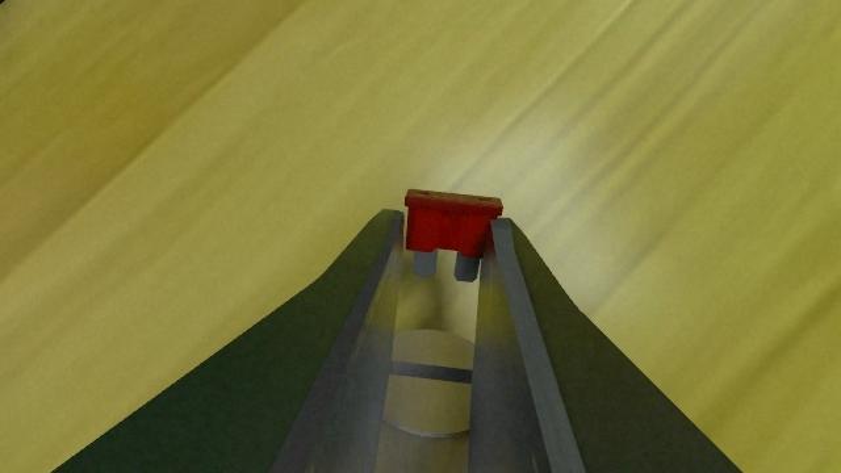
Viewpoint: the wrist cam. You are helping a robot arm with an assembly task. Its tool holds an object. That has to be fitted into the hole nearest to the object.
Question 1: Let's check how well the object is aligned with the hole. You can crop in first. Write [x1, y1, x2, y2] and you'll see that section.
[290, 100, 620, 430]
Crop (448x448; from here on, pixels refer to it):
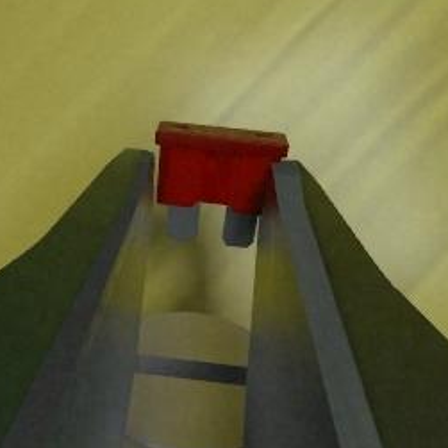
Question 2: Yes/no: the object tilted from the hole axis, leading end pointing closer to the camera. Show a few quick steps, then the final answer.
If it were straight, the object would be seen about 63° from end-on
It's seen about 57° from end-on
Its back end leans 63 - 57 = 6° closer to the camera, so its leading end points farther from the camera
So: No
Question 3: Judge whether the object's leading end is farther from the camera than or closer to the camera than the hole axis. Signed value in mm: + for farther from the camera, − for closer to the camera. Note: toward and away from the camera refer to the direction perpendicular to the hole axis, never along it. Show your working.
Leading end at (208,242), hole at (192,369)
Gap along the axis ≈ 21.0 mm
Pushed straight in, it lands at (195,346)
Its miss has a component of 23.8 px farther from the camera
Scale that way ≈ 3.88 px/mm
Offset = 23.8 / 3.88 = 6.1 mm
So: 6.1
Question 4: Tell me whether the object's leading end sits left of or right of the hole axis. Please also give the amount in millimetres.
0.0 mm
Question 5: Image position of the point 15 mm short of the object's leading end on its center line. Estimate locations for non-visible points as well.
(218,159)
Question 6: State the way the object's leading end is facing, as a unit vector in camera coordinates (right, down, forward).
[-0.08, 0.89, 0.44]
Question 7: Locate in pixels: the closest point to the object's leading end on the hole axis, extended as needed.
(206,261)
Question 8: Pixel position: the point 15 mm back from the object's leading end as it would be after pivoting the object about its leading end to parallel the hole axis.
(219,156)
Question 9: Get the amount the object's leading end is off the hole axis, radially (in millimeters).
6.1 mm
